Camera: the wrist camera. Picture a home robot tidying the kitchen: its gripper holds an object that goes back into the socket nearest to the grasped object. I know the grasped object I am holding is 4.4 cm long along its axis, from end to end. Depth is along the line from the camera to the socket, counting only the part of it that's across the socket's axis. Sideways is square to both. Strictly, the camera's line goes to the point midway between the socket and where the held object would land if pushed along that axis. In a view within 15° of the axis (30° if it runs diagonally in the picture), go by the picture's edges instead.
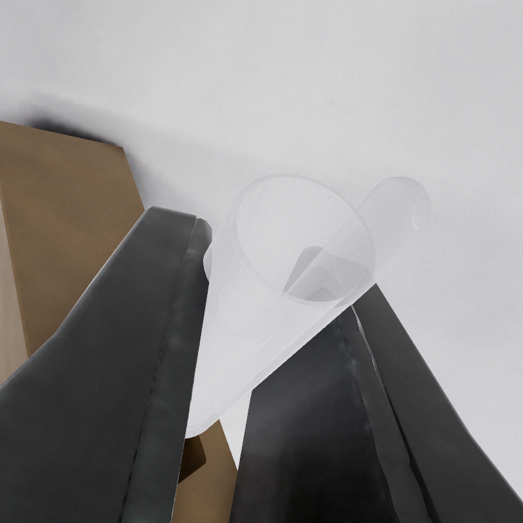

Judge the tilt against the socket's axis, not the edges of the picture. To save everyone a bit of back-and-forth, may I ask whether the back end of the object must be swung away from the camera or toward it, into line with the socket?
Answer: Away
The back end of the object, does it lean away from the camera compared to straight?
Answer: No
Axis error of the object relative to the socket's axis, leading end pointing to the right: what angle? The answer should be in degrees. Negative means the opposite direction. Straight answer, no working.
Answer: 1
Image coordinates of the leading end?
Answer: (190, 391)
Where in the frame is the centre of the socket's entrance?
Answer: (151, 447)
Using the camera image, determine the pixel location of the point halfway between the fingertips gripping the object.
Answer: (220, 339)
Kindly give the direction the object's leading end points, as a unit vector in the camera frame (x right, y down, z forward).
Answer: [-0.26, 0.47, 0.85]
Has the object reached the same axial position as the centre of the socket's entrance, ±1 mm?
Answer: No
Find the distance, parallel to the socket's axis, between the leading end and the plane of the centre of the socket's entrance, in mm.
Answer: 15.0 mm
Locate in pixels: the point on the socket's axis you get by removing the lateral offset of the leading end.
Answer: (199, 399)
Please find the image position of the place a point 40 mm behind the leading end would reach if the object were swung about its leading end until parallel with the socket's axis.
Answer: (403, 173)
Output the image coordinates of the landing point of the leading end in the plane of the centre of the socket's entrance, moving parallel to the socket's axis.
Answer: (142, 440)
